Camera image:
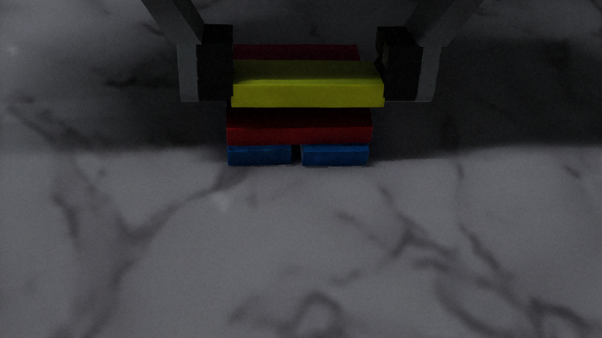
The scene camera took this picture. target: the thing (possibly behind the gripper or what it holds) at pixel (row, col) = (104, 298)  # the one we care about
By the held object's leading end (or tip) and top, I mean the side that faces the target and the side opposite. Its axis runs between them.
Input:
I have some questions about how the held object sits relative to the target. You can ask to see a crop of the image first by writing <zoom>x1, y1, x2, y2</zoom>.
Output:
<zoom>130, 0, 450, 320</zoom>
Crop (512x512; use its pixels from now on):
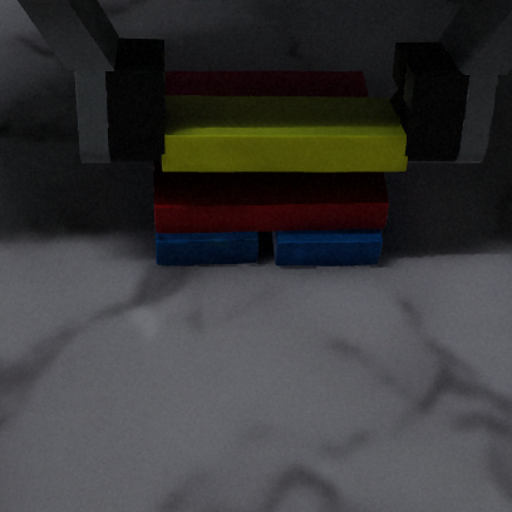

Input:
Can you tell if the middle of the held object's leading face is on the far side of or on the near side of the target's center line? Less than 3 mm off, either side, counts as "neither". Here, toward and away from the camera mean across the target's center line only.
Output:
neither

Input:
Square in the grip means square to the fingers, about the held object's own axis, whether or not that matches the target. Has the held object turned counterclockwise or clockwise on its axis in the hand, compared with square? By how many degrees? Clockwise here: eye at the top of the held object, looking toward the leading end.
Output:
0°

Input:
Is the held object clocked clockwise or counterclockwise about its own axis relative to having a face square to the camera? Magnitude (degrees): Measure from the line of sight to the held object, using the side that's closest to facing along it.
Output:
6° counterclockwise

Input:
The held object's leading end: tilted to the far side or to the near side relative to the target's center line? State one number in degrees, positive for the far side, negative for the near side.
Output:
-19

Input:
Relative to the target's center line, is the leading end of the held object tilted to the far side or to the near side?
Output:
near side

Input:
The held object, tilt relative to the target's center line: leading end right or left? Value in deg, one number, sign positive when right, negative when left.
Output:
2

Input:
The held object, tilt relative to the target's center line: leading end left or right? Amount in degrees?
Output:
2° right

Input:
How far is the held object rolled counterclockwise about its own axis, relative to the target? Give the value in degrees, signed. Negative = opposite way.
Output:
-1

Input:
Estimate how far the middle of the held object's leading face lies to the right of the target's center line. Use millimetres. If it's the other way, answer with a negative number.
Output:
1.8

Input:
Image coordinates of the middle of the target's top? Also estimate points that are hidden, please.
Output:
(269, 167)

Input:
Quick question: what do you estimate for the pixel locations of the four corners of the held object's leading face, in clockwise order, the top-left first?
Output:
(161, 129), (387, 130), (406, 172), (161, 172)

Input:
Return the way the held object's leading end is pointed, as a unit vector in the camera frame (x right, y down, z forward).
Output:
[-0.04, 0.86, 0.50]

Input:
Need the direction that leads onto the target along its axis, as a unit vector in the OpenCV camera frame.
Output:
[-0.06, 0.65, 0.76]

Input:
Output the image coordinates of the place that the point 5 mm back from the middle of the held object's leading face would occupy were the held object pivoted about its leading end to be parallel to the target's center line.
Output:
(282, 129)

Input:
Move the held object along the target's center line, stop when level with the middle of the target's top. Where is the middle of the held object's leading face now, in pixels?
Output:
(278, 169)
